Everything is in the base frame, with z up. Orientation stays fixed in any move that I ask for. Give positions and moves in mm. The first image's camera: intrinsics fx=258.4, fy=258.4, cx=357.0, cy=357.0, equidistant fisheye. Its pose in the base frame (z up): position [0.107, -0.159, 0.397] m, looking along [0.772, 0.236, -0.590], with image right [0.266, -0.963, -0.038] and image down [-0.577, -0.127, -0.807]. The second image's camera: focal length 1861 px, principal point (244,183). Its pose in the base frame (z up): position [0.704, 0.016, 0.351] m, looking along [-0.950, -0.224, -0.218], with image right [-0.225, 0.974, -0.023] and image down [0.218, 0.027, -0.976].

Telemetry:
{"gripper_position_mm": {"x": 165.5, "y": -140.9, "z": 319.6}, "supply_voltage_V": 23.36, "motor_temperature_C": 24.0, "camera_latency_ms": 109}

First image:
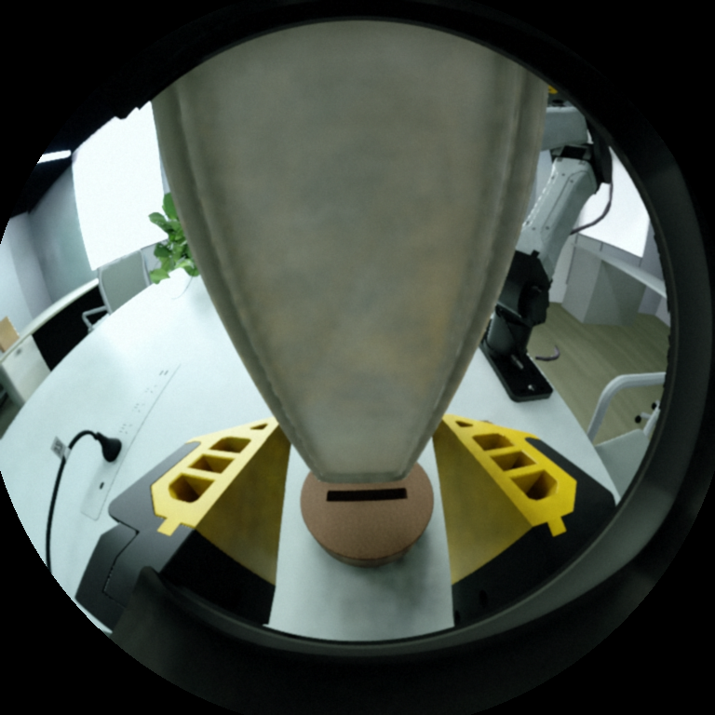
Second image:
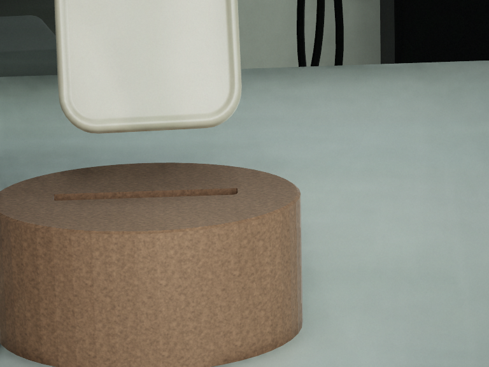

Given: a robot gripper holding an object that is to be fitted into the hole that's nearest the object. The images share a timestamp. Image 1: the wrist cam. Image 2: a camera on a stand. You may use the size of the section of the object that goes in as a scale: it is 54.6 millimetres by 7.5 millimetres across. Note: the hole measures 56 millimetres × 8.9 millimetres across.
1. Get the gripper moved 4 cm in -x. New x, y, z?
{"x": 125.5, "y": -140.9, "z": 319.6}
